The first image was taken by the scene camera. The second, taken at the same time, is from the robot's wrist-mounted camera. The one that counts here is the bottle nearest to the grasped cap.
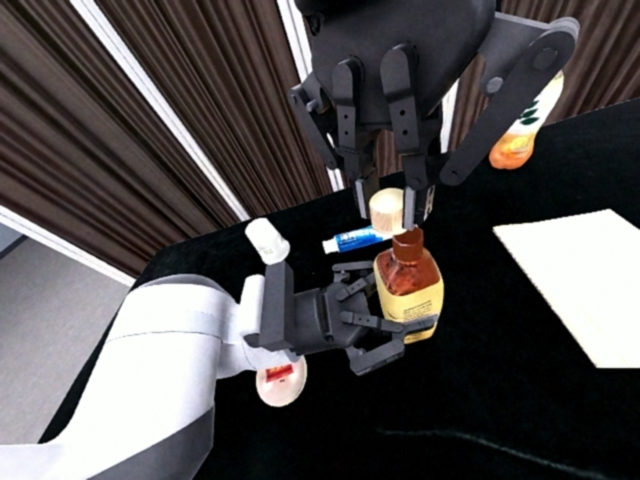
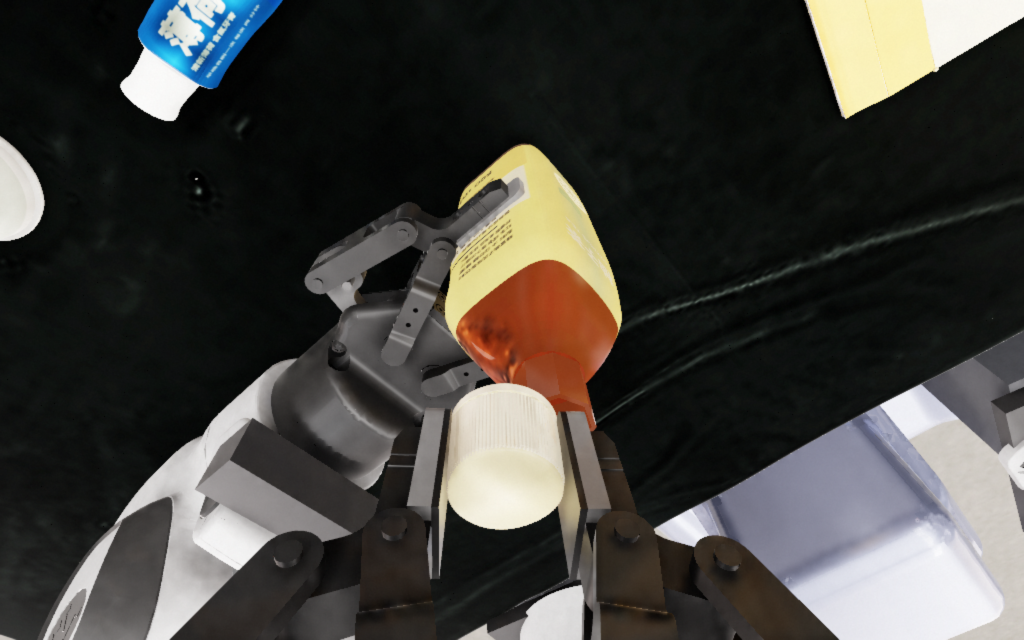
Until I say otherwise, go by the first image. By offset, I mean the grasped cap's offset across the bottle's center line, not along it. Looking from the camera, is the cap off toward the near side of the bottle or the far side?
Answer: Far side

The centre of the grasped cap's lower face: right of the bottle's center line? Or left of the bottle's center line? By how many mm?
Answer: Left, 12.5 mm

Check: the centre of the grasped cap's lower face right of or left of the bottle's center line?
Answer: Left
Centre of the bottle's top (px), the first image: (407, 234)
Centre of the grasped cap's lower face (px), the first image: (391, 222)
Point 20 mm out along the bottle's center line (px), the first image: (407, 217)
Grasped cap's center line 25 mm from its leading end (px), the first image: (389, 199)
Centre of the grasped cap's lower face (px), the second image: (504, 424)
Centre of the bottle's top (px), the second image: (555, 426)
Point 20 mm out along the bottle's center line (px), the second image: (564, 477)
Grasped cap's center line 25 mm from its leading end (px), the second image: (506, 491)
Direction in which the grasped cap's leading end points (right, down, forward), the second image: [-0.03, -0.51, 0.86]
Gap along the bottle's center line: 3.8 mm
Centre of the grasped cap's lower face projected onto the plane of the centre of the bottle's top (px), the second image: (504, 415)
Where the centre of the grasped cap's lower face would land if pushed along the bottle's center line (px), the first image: (391, 226)
